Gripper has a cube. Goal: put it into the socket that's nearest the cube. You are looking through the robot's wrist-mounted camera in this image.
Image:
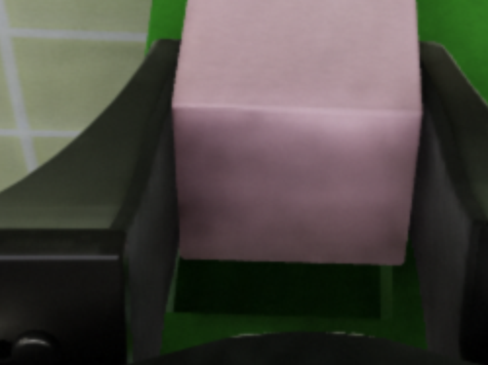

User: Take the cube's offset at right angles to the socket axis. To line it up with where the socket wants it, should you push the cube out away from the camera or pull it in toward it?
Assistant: Pull in
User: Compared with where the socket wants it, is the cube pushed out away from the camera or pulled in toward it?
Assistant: Pushed out
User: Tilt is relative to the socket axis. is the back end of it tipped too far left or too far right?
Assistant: left
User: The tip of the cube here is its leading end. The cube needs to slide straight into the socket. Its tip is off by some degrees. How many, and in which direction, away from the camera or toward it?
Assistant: 10 degrees, toward the camera.
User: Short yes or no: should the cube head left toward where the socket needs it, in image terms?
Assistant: Yes
